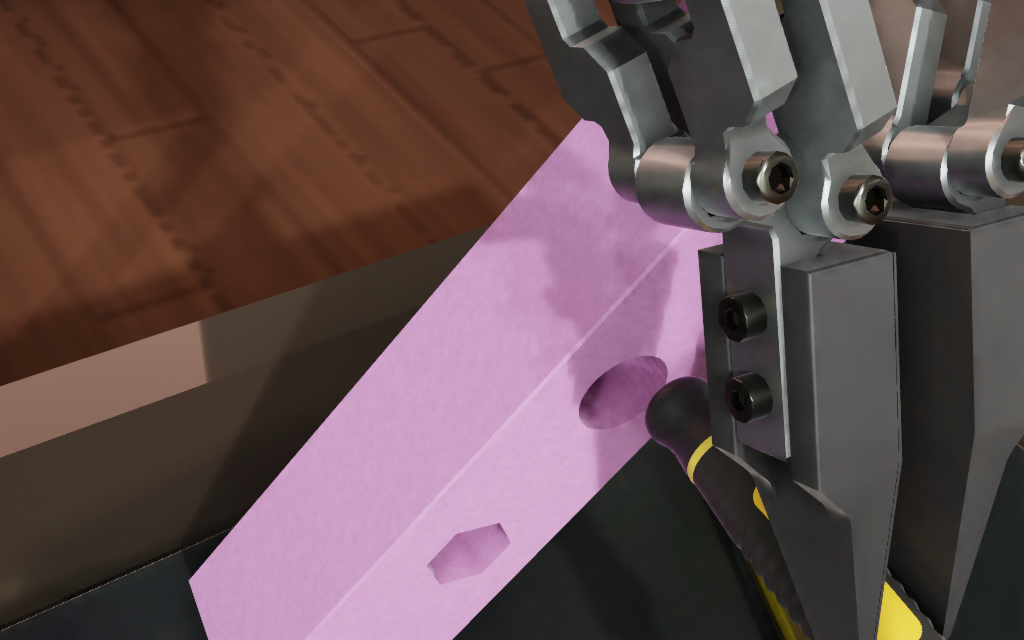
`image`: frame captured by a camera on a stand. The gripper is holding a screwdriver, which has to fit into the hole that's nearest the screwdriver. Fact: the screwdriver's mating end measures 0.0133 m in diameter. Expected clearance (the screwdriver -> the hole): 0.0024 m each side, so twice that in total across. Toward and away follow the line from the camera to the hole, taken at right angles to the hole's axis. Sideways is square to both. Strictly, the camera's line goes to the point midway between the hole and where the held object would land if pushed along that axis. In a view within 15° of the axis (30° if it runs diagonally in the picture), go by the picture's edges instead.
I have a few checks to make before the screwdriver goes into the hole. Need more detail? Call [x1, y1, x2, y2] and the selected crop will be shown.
[440, 150, 870, 580]
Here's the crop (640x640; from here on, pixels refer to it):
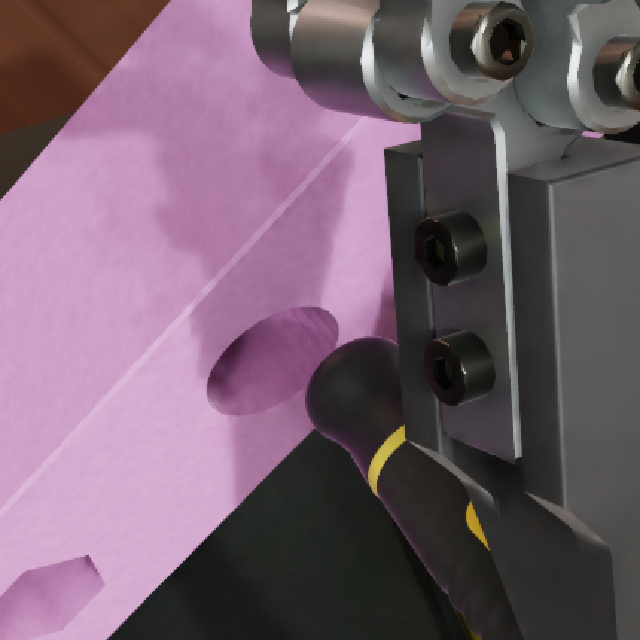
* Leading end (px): (343, 371)

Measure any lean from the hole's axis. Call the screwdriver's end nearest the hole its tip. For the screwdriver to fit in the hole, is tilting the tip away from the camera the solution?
No

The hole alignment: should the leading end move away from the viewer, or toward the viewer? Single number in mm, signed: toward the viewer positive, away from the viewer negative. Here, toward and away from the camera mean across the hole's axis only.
-7.8

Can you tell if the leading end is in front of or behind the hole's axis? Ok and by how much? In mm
In front, 7.8 mm
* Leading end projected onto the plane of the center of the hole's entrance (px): (293, 303)
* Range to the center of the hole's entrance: 20.3 cm

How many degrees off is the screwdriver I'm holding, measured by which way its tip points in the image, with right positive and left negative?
-3°

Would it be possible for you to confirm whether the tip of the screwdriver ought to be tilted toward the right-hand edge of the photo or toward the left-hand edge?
It ought to be tilted toward the right-hand edge.
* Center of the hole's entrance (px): (273, 362)
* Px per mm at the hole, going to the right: 8.4
